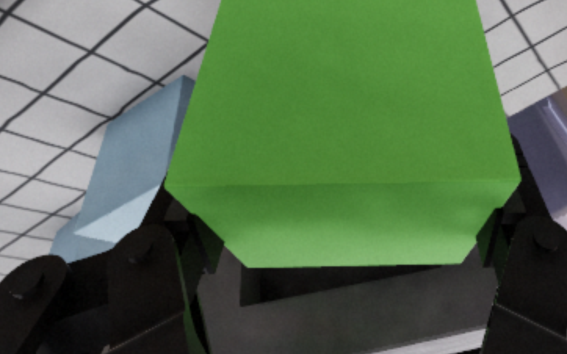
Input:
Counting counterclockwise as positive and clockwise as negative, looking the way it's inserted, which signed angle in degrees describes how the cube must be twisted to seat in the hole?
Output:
9°
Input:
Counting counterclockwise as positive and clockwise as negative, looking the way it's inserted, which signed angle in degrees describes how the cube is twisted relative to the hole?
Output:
-9°
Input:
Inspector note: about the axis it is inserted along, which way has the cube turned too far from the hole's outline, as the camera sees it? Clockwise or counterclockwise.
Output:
clockwise
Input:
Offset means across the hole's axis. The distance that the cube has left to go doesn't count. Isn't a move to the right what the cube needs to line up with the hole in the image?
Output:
No
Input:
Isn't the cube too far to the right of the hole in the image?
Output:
Yes
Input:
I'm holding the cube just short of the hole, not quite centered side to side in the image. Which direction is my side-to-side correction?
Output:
Leftward.
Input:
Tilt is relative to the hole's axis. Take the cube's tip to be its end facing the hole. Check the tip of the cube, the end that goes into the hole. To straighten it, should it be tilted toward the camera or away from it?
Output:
Toward the camera
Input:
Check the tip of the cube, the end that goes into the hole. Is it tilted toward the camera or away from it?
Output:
Away from it
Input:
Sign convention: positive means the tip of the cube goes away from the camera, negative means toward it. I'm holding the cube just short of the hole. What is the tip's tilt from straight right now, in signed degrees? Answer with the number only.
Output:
4
